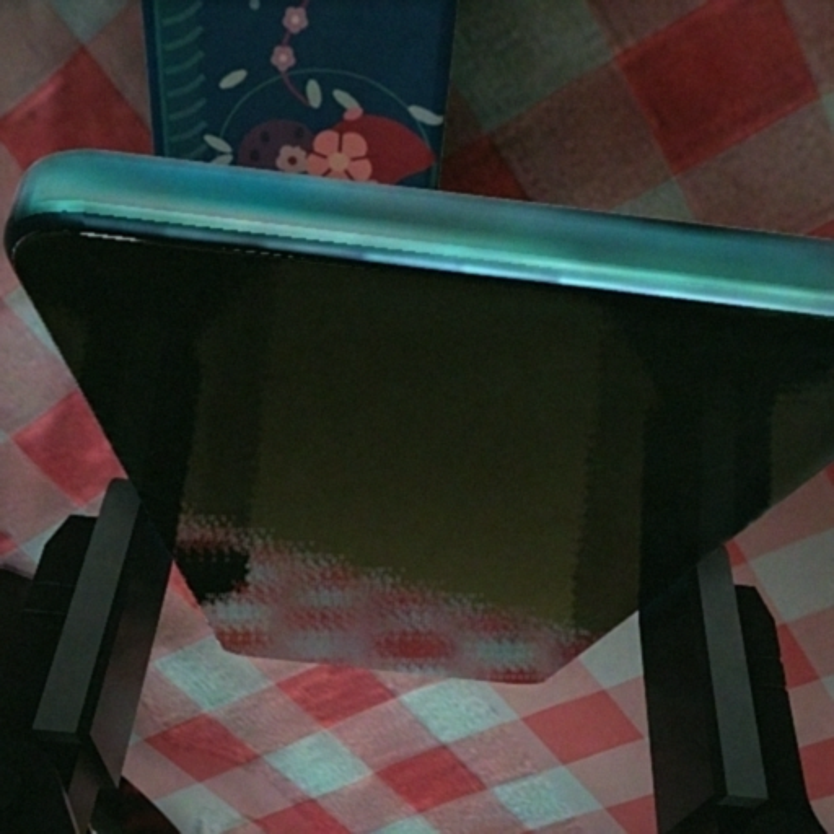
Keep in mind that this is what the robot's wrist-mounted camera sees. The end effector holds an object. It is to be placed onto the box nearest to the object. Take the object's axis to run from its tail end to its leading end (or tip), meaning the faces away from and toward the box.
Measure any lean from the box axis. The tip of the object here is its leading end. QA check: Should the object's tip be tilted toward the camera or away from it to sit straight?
The tip should be tilted 29° away from the camera.

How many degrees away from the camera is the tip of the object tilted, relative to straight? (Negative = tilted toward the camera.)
-29°

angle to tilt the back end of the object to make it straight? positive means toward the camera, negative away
+29°

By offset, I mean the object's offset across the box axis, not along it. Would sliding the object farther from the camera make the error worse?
Yes

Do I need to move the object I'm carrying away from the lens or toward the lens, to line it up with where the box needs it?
I need to move it toward the lens.

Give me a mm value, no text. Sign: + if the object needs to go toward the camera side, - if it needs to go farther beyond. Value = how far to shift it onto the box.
13.1

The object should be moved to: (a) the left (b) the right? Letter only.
a

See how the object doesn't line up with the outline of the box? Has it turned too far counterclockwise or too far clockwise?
clockwise

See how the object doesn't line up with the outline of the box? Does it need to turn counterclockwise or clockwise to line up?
counterclockwise
